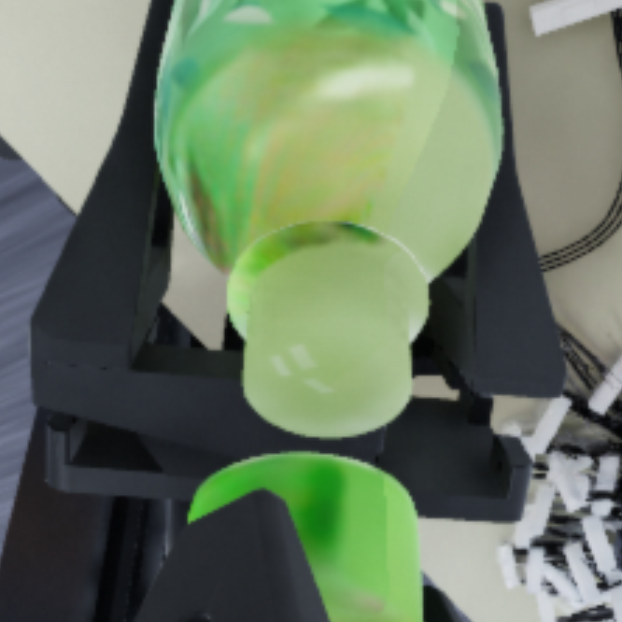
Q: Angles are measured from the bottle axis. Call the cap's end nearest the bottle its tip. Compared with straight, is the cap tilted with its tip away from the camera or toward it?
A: It's tilted with its tip toward the camera.
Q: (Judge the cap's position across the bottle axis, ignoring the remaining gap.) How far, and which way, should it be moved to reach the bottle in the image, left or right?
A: 3.0 mm right
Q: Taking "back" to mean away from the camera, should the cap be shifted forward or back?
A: forward
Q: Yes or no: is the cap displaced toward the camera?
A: No
